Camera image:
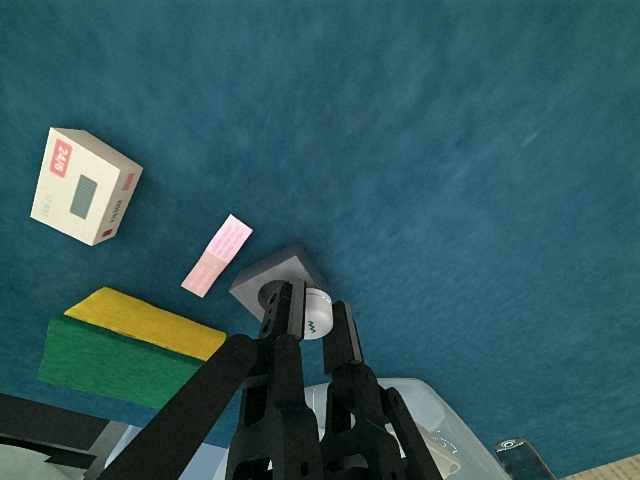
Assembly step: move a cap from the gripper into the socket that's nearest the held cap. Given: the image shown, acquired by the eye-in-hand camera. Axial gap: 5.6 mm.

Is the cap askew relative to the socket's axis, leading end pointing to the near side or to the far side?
near side
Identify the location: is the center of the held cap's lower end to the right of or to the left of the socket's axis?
right
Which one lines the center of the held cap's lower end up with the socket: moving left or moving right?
left
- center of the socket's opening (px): [281, 298]
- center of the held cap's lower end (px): [308, 303]
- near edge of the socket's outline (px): [282, 279]
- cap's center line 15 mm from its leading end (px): [307, 324]
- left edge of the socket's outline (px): [257, 297]
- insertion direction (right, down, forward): [-0.05, -0.43, 0.90]
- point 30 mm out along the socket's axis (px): [274, 337]
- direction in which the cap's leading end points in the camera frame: [-0.01, -0.56, 0.83]
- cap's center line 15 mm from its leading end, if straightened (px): [308, 322]
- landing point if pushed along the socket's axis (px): [308, 297]
